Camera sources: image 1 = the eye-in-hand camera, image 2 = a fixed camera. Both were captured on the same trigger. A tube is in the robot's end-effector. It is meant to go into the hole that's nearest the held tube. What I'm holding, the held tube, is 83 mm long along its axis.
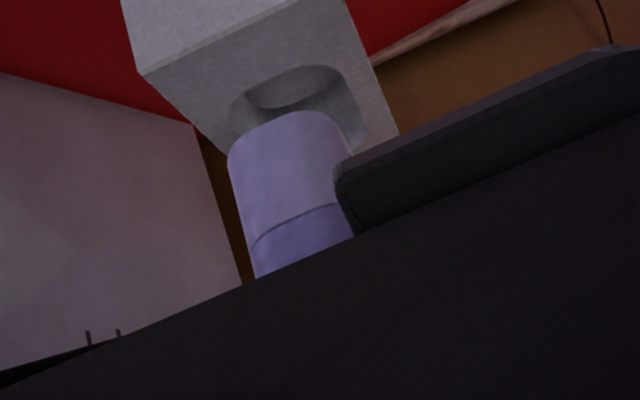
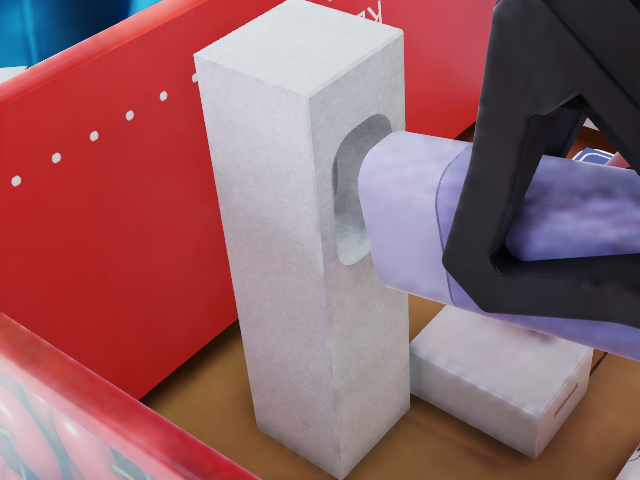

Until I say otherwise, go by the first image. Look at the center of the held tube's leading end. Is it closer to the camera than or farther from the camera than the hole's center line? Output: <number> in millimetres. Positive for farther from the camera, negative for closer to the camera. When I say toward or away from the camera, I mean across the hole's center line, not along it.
-0.5

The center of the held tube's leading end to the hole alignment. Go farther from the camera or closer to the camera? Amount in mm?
Farther, 0.5 mm

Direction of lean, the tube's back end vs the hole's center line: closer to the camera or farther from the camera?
Closer

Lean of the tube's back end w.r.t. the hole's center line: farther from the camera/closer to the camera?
Closer
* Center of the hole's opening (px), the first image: [303, 125]
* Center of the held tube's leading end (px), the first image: [302, 174]
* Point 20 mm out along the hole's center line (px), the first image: [335, 213]
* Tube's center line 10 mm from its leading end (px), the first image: [316, 216]
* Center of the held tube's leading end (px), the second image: [393, 210]
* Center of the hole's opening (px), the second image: [364, 191]
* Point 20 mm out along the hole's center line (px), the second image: [436, 221]
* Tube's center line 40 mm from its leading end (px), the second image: [555, 247]
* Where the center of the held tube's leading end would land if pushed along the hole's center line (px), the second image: [355, 194]
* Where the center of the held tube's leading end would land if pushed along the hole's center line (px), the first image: [287, 129]

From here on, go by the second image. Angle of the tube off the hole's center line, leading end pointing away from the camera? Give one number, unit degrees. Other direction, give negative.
6

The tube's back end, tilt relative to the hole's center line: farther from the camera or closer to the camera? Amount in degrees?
Closer, 6°
